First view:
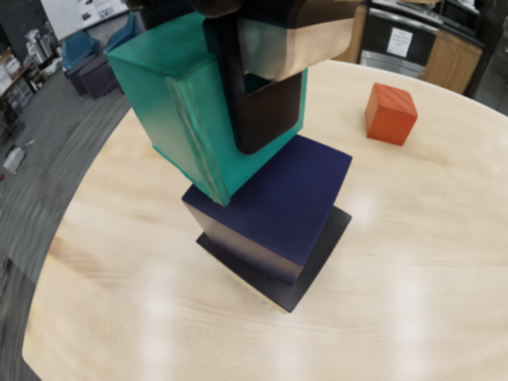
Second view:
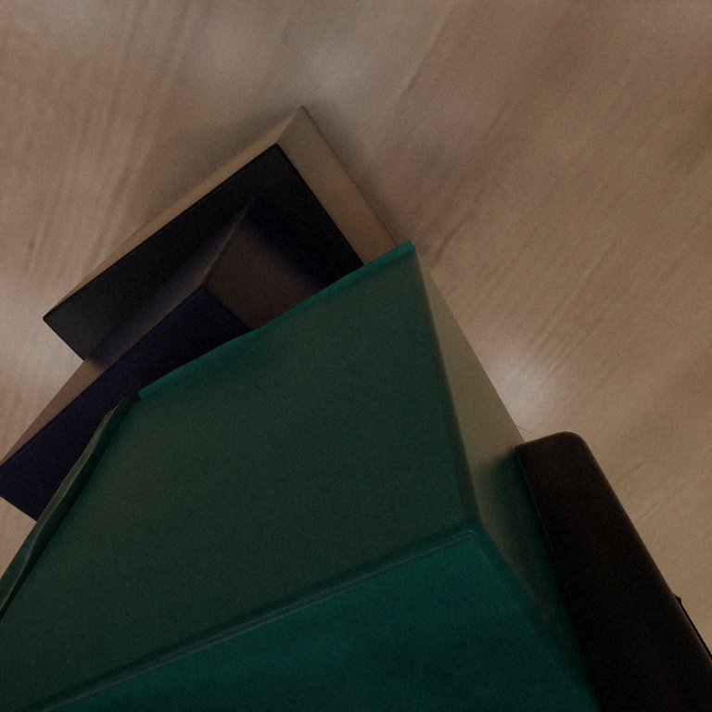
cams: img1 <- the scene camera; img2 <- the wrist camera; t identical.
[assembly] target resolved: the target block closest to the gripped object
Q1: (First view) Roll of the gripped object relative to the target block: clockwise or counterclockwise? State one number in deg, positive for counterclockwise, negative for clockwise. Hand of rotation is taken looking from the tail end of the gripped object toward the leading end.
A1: -10

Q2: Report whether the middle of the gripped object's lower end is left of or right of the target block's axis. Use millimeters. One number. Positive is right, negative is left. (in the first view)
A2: -15

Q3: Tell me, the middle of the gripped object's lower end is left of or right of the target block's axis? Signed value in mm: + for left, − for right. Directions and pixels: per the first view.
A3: +15

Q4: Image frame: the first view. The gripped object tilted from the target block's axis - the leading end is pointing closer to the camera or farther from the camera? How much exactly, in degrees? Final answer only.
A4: 0°

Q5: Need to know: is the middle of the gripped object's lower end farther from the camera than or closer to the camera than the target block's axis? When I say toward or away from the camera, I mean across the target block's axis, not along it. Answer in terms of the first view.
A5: Farther

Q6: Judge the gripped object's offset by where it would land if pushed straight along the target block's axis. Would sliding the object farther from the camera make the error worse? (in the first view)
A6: Yes

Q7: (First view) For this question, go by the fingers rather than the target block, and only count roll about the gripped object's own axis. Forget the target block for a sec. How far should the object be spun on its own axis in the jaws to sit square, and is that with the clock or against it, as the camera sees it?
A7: 10 degrees with the clock

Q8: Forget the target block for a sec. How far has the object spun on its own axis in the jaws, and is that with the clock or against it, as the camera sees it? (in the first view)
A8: 10 degrees against the clock

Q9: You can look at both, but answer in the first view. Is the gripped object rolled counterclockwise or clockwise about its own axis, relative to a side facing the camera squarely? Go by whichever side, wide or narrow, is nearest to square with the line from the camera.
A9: Counterclockwise
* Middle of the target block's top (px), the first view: [271, 175]
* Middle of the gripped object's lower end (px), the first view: [224, 136]
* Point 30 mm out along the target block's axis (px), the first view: [269, 109]
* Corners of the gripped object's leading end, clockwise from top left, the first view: [151, 147], [226, 92], [305, 129], [223, 209]
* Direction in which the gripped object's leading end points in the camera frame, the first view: [0.08, 0.52, 0.85]
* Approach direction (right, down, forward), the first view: [0.08, 0.53, 0.85]
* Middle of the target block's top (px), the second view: [211, 498]
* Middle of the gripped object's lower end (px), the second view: [341, 459]
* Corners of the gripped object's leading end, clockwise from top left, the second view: [101, 408], [408, 235], [563, 505], [294, 616]
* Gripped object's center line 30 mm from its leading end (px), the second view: [331, 658]
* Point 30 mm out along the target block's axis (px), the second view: [153, 681]
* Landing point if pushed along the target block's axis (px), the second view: [342, 433]
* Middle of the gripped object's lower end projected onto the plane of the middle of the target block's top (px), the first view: [226, 146]
